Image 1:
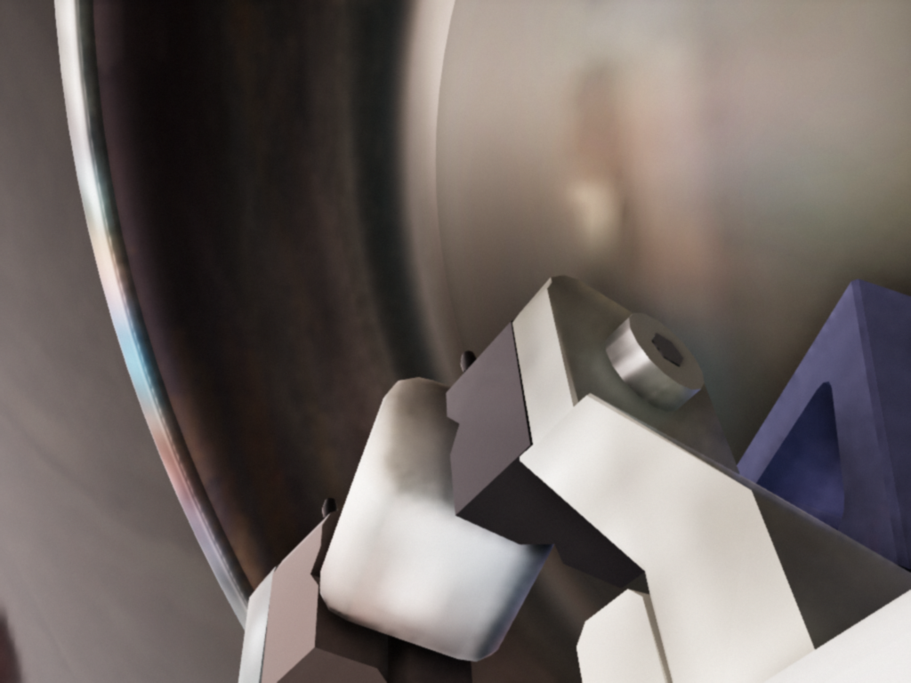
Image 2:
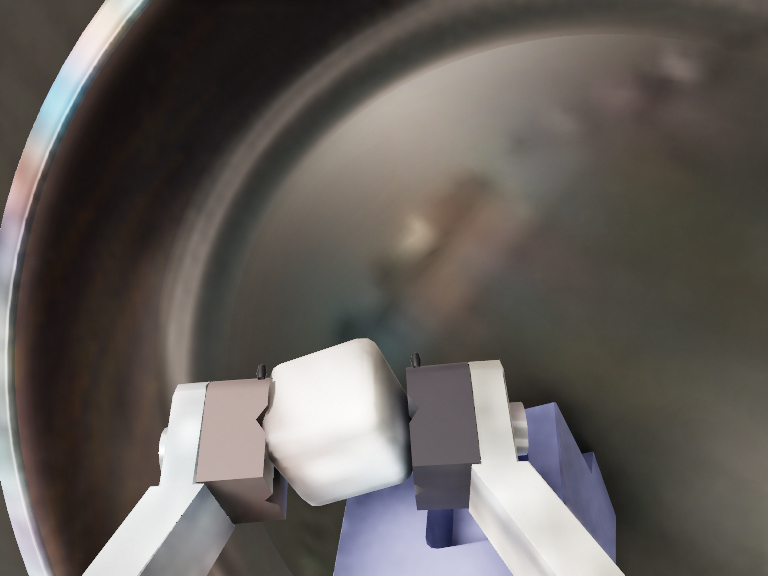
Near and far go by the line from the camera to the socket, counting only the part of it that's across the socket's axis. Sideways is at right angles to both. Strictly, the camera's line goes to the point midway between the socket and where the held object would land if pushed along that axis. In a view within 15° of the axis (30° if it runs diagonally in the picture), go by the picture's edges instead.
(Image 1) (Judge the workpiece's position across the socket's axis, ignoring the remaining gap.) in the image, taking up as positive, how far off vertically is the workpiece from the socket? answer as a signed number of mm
-11 mm
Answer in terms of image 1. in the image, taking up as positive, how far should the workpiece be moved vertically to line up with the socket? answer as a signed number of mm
+11 mm
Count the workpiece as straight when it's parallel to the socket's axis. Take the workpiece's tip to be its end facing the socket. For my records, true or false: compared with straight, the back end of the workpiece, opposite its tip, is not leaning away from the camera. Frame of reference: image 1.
True
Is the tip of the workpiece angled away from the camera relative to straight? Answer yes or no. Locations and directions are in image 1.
yes
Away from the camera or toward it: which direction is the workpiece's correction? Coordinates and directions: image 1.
Toward the camera.
